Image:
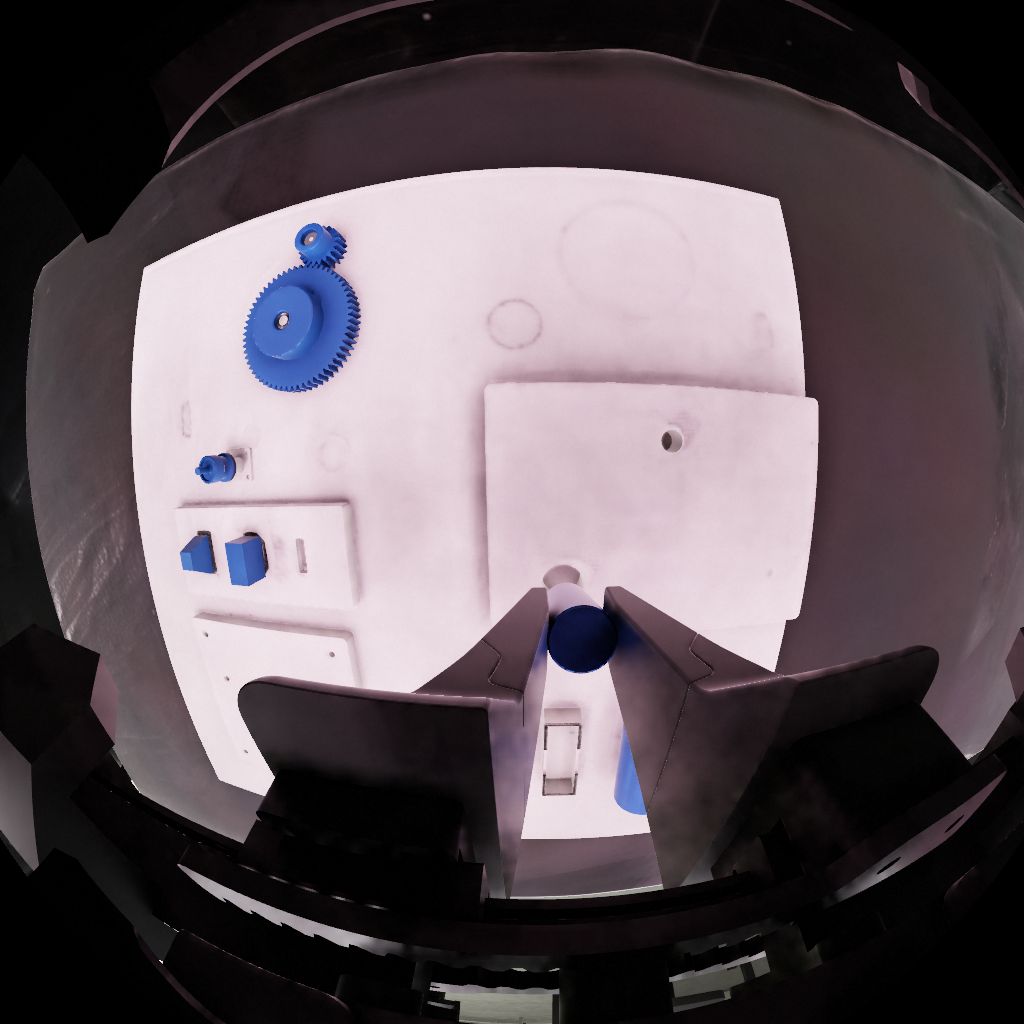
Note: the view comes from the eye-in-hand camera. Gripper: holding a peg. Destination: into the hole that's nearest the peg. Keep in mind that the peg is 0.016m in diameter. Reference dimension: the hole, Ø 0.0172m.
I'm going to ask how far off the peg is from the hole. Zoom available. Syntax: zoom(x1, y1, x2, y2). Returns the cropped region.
zoom(450, 500, 700, 750)
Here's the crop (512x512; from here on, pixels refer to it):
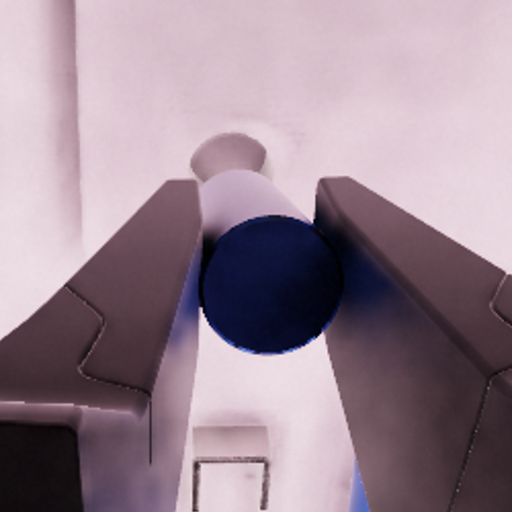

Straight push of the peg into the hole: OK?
Not yet. Swing the peg's rear end 3° to the left and 13° away from the viewer, pivoting on its leading end. Move the peg 0.38 cm away from the viewer. Then slide it straight in.
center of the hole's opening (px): (230, 173)
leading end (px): (237, 216)
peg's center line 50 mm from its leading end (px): (272, 287)
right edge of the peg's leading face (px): (285, 207)
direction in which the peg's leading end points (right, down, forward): [0.05, 0.07, 1.00]
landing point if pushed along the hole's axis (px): (227, 155)
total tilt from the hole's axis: 14°
